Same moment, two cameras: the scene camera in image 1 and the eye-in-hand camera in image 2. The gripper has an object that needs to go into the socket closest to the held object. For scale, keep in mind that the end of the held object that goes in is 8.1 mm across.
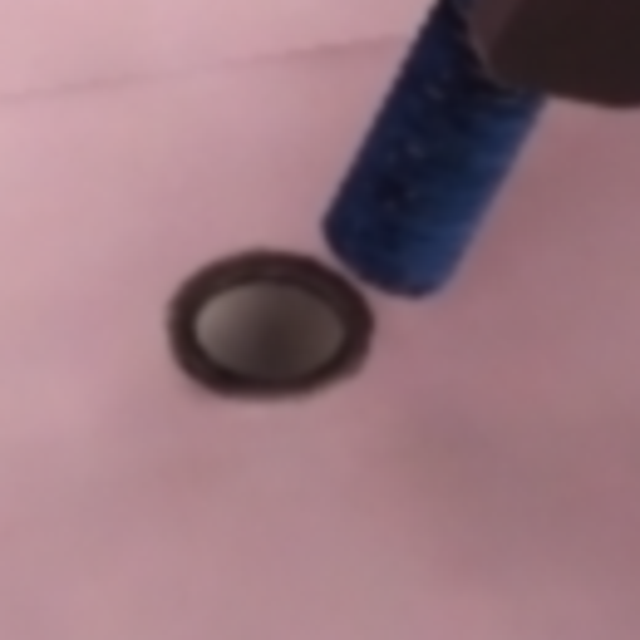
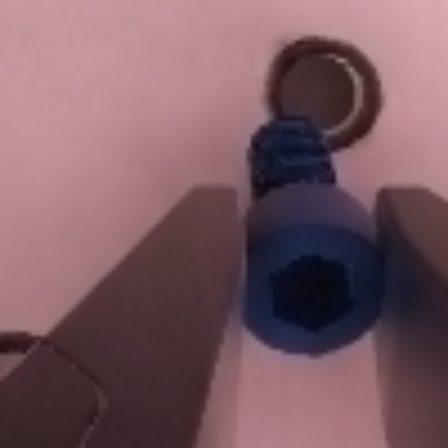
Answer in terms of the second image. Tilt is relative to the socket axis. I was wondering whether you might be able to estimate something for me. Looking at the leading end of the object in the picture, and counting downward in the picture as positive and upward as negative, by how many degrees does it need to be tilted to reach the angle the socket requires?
+21°
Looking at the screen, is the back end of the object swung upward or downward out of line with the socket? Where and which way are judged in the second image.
downward
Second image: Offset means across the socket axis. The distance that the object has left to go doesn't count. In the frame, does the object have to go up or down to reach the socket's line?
It has to go up in the frame.
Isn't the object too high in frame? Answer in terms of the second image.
No
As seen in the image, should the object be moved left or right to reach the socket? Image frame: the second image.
Right
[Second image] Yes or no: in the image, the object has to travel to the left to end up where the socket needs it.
No
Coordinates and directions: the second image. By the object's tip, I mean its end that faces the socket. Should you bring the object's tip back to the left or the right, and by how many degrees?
The right, 2°
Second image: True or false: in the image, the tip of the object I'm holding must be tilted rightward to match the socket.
True
